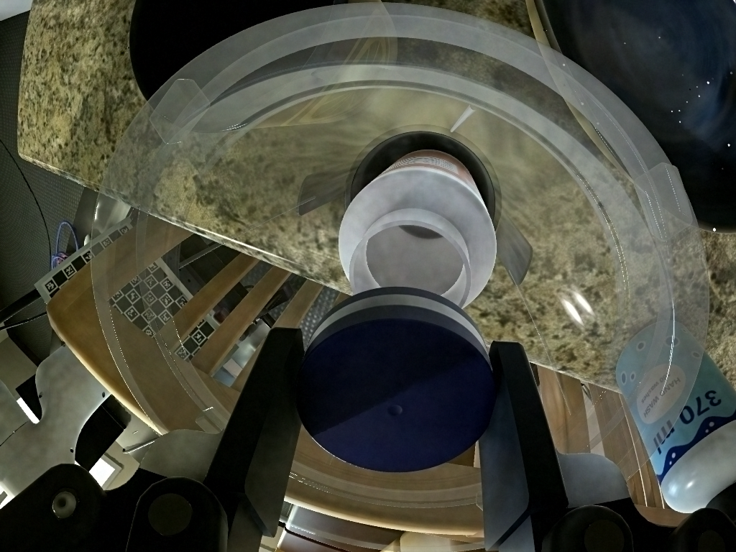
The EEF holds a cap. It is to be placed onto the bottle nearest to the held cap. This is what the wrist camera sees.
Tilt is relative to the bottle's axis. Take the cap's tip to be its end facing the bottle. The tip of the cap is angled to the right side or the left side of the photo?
It is angled to the left side.
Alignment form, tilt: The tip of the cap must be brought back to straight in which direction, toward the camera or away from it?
The tip must be brought back 7° toward the camera.
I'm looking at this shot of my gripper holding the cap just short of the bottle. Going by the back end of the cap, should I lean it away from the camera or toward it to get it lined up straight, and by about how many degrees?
Away from the camera, 7°
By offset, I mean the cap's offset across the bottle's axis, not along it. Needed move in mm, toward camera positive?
11.6 mm
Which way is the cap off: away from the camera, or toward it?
away
